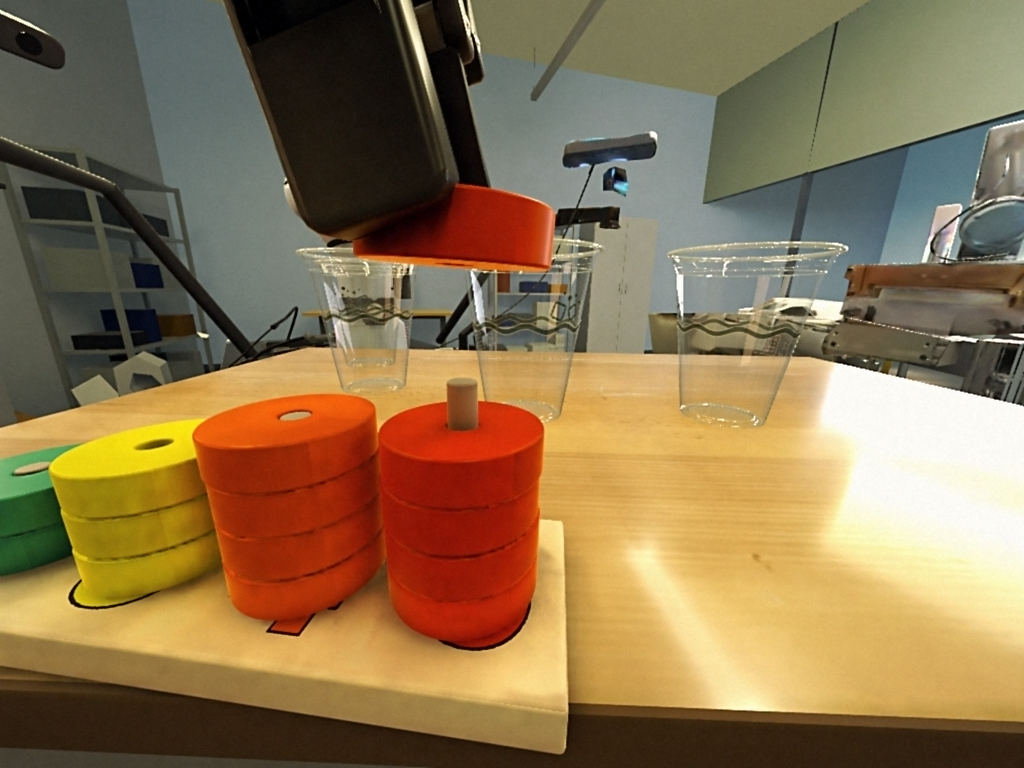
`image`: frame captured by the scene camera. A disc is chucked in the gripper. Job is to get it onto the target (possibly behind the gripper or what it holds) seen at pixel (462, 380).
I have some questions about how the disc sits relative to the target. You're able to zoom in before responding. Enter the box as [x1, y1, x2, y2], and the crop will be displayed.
[290, 180, 600, 490]
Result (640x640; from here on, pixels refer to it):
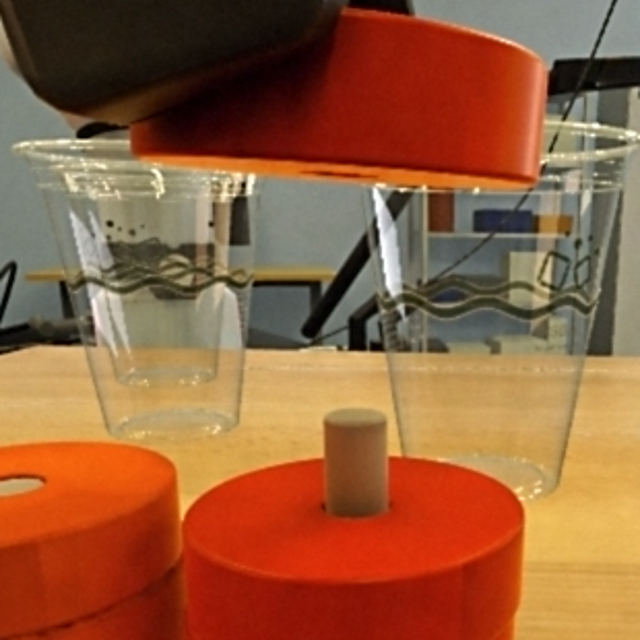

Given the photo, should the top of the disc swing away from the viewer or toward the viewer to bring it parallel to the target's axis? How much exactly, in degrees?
1° away

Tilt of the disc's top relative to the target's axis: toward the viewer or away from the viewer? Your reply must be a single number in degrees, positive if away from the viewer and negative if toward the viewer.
-1

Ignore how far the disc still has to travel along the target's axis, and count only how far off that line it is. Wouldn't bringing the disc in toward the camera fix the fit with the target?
No

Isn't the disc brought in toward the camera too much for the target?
Yes

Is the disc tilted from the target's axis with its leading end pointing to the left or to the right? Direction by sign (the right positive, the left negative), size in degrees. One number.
-3

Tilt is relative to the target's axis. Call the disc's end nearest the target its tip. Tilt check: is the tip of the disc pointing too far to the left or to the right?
left

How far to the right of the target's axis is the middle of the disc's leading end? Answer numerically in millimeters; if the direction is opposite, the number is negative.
-0.7

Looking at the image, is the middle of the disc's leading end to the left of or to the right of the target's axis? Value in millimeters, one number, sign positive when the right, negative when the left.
-0.7

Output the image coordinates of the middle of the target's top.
(355, 414)

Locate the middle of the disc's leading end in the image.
(343, 175)

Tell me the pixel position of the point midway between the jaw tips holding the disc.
(296, 125)

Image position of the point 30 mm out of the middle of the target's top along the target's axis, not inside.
(349, 111)

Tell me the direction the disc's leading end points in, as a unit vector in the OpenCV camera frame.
[-0.06, 0.96, 0.27]

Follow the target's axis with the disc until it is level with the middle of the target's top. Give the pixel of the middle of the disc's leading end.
(348, 420)

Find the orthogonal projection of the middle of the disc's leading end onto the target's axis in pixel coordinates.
(350, 177)
